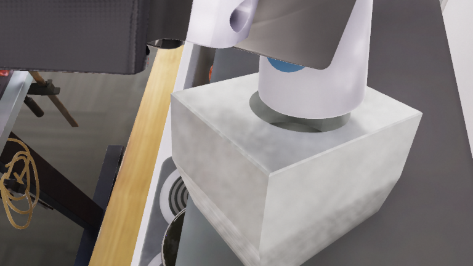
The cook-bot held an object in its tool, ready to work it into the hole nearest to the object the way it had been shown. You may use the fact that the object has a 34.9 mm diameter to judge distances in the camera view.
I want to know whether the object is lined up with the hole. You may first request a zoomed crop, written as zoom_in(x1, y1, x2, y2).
zoom_in(210, 0, 450, 240)
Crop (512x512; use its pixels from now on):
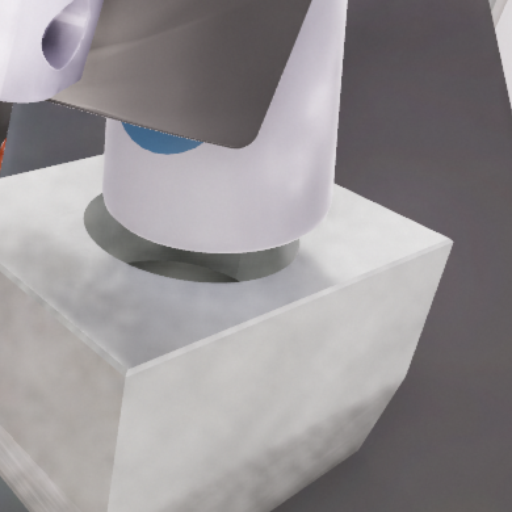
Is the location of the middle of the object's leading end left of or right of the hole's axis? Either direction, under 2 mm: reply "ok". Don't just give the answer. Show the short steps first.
Leading end at (213, 206), hole at (190, 226)
Gap along the axis ≈ 6.3 mm
Pushed straight in, it lands at (207, 241)
Its miss has a component of 19.3 px right
Scale that way ≈ 6.2 px/mm
Offset = 19.3 / 6.2 = 3.1 mm
Answer: Right
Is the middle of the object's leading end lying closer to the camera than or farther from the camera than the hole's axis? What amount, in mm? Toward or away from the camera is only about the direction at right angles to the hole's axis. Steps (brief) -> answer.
Leading end at (213, 206), hole at (190, 226)
Gap along the axis ≈ 6.3 mm
Pushed straight in, it lands at (207, 241)
Its miss has a component of 12.3 px closer to the camera
Scale that way ≈ 2.82 px/mm
Offset = 12.3 / 2.82 = 4.4 mm
Answer: Closer, 4.4 mm
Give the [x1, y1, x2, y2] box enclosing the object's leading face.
[105, 163, 326, 259]
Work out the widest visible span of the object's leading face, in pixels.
221 px
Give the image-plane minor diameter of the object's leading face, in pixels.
95 px
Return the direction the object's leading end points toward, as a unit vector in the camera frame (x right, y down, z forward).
[0.04, 0.86, 0.51]
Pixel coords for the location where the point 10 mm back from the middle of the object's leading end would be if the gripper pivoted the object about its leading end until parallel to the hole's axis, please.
(224, 146)
